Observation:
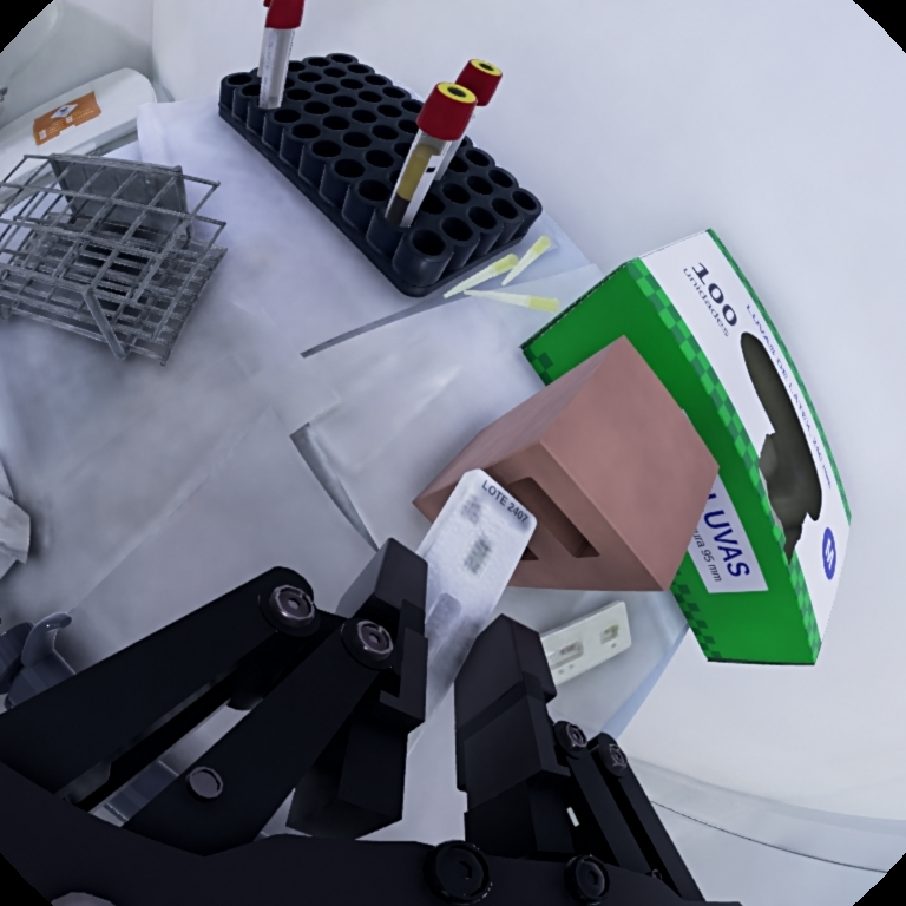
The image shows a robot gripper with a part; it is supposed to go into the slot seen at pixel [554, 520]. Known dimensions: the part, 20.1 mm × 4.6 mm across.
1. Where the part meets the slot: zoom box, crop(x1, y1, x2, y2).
crop(290, 320, 650, 680)
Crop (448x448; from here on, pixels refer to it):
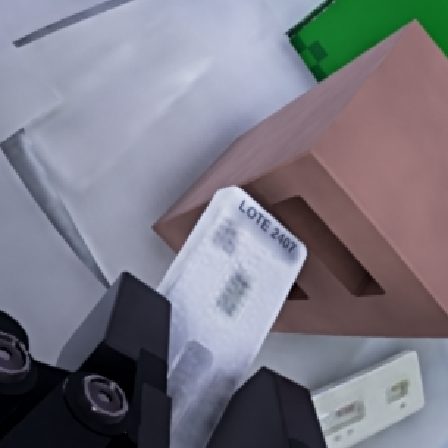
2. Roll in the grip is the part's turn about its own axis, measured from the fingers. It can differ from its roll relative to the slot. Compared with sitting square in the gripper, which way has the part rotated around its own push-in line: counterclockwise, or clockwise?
It has rotated clockwise, by 5 degrees.
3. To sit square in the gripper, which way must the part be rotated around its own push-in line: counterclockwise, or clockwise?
It must be rotated counterclockwise, by 5 degrees.
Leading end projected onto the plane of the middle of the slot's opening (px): (277, 205)
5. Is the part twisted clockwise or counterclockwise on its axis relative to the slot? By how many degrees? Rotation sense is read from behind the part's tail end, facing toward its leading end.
7 degrees clockwise
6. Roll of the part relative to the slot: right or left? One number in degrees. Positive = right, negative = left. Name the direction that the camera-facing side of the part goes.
7
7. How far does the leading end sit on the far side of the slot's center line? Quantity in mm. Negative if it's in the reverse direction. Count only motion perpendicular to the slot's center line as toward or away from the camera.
-1.5
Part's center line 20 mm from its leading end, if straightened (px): (195, 301)
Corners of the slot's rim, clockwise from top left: (269, 205), (299, 194), (388, 294), (353, 296)
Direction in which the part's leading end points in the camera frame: [0.48, -0.74, 0.46]
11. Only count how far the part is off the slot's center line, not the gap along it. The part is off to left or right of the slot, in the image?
Left
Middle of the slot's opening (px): (329, 250)
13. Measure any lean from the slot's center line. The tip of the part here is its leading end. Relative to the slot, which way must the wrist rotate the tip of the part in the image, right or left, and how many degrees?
Right, 10 degrees
